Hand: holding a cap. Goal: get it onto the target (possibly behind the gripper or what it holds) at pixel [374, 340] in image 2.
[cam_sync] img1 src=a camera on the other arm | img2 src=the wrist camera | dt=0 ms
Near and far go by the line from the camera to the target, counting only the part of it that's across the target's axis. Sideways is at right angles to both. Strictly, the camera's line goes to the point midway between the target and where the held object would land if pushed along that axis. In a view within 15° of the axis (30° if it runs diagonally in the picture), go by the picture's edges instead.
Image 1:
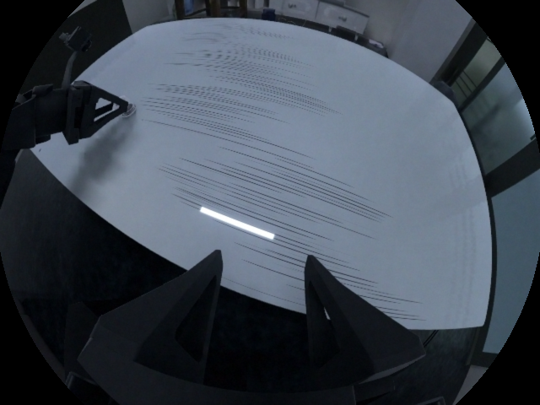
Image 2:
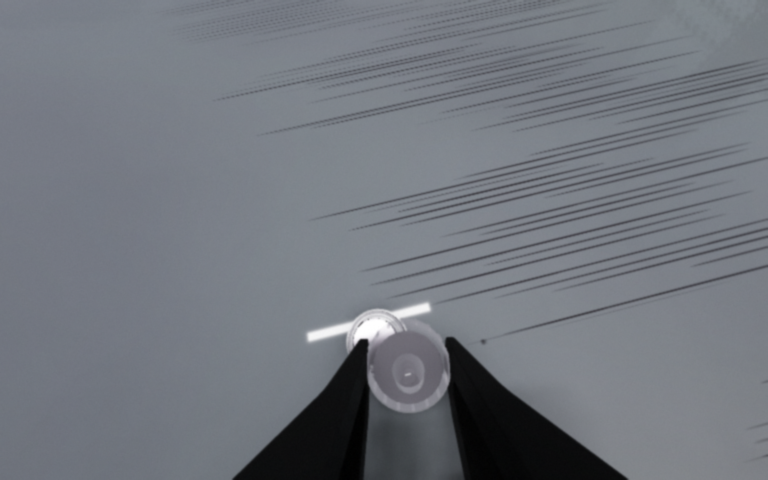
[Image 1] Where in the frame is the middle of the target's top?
(127, 107)
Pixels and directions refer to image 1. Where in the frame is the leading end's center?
(123, 106)
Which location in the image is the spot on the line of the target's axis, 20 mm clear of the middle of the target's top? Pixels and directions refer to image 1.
(122, 99)
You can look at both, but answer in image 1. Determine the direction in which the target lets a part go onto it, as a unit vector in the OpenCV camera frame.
[-0.07, 0.35, 0.93]
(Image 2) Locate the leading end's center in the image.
(406, 357)
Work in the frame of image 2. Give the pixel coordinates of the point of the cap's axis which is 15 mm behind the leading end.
(408, 372)
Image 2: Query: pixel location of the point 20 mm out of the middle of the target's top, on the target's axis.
(370, 336)
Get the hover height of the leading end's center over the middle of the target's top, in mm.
14
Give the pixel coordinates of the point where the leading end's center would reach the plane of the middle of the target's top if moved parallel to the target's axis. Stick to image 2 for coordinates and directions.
(406, 358)
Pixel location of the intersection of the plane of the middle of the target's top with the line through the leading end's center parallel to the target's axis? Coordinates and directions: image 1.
(127, 112)
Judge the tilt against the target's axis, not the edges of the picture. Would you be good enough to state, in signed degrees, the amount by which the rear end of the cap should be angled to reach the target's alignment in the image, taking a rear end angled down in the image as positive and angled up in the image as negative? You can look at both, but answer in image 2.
-18.3°
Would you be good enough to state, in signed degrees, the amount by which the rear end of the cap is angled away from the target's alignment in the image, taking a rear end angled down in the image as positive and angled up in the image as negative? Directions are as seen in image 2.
+18.3°
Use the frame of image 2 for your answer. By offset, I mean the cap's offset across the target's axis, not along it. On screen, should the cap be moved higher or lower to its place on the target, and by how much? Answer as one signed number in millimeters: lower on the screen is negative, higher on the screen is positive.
+7 mm
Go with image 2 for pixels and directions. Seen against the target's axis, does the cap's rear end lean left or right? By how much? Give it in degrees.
1.0° right
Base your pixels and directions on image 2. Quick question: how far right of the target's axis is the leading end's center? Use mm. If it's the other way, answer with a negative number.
14
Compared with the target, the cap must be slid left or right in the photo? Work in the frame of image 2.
Left
